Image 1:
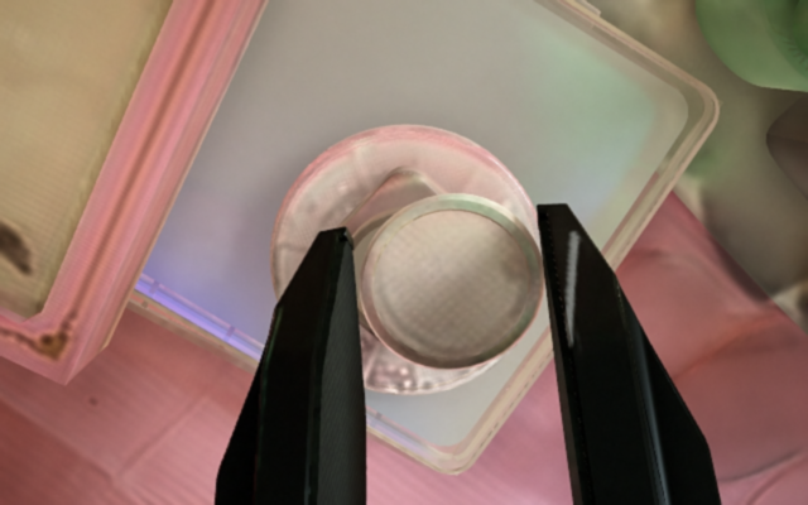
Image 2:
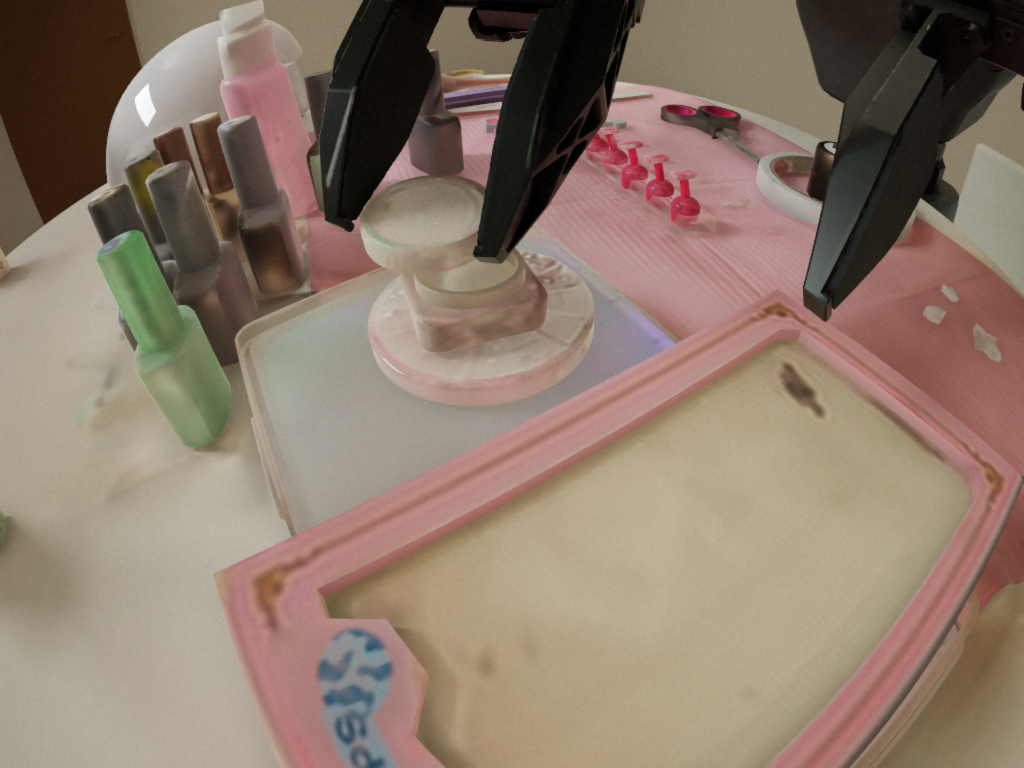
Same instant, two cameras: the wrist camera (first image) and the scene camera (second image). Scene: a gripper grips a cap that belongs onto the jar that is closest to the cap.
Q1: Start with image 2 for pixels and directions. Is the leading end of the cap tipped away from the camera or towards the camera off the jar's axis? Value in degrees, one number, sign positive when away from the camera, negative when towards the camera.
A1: 10
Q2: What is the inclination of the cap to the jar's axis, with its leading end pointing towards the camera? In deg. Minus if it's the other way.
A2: -10
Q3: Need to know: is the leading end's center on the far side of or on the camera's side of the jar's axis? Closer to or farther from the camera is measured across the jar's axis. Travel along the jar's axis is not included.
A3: far side
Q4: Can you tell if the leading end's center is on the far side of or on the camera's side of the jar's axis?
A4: far side
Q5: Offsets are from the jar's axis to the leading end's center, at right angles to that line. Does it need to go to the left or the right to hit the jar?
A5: right
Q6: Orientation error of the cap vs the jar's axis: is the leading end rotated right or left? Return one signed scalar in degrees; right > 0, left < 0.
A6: 0
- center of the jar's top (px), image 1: (407, 275)
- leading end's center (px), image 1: (452, 278)
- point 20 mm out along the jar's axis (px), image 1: (406, 313)
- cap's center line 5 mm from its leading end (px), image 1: (450, 284)
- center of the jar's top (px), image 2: (468, 265)
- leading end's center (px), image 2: (430, 231)
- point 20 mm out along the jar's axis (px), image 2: (460, 186)
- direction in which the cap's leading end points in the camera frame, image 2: [0.01, 0.58, 0.81]
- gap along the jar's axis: 9 mm
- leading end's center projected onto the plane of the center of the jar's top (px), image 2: (435, 262)
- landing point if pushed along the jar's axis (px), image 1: (449, 264)
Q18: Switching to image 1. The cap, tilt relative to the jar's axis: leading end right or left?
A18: right
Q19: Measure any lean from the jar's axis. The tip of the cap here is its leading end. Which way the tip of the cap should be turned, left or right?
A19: It should be turned to the left.
